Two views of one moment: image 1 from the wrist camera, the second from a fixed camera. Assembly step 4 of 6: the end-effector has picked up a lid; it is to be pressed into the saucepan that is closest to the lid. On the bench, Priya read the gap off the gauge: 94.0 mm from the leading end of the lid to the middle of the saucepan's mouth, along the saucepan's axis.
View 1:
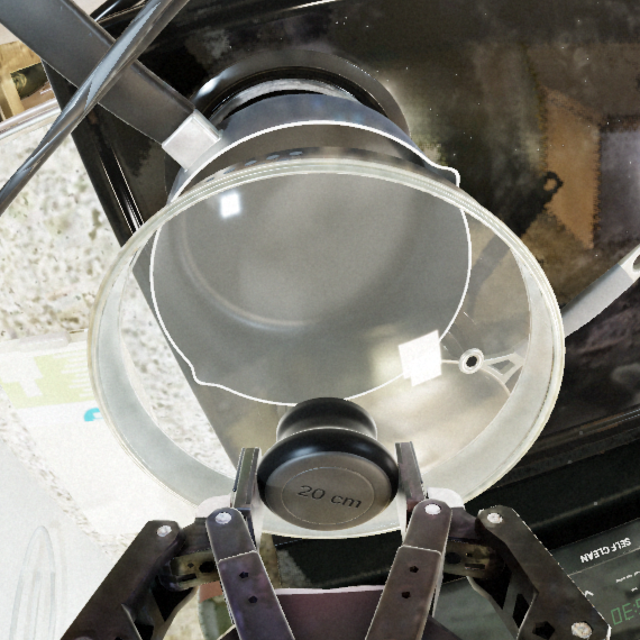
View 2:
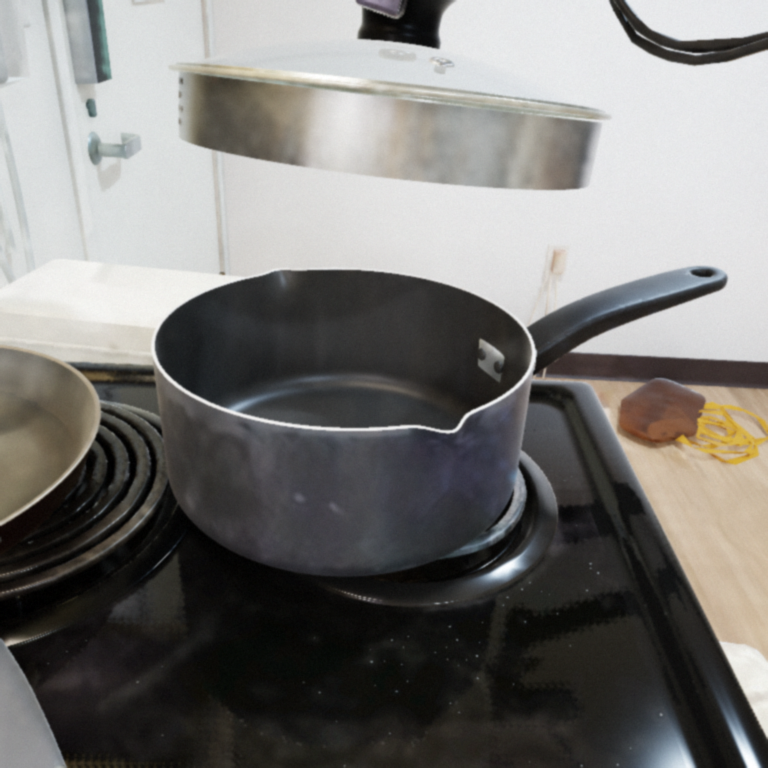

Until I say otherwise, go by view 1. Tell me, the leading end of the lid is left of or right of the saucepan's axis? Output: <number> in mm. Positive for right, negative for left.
-4.1
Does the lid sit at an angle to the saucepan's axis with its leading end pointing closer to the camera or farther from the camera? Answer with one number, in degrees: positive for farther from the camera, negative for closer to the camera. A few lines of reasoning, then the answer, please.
Leading end at (325, 357)
50 mm back along its center line: (326, 434)
If it were straight, that would be at (342, 436)
The difference has a component of 5.6 px closer to the camera
At about 1.71 px/mm, that's 5.6 / 1.71 = 3.3 mm
Its rear end leans asin(3.3 / 50) = 4° that way, so its leading end points farther from the camera
So: 4
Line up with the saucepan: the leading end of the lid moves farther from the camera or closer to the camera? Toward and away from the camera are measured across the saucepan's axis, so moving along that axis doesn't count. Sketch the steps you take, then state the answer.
View 1: leading end at (325, 357), saucepan at (315, 284)
View 2: leading end at (386, 157), saucepan at (345, 332)
Let g be the gap along the axis, d the offset away from view 1's camera, and s the offset to the right in view 1
s ≈ -4.1 mm
In view 1 it looks 33.9 mm out along the axis: 0.53 g + 0.85 d + 0.01 s = 33.9
In view 2 it looks 86.4 mm out along the axis: 0.91 g + 0.03 d - 0.42 s = 86.4
Solving: g = 93.7 mm, d = -18.5 mm
So: farther
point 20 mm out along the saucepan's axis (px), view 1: (319, 301)
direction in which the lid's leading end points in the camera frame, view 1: [-0.03, -0.60, 0.80]
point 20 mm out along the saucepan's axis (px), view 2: (345, 298)
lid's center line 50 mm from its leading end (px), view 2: (398, 46)
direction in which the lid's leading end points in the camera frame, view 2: [-0.11, 0.92, 0.38]
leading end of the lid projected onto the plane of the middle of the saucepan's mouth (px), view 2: (378, 331)
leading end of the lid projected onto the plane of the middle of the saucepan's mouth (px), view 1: (303, 261)
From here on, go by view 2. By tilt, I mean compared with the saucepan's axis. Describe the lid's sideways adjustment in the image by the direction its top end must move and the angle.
Left, 4°
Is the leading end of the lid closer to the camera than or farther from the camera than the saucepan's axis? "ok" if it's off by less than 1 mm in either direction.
farther
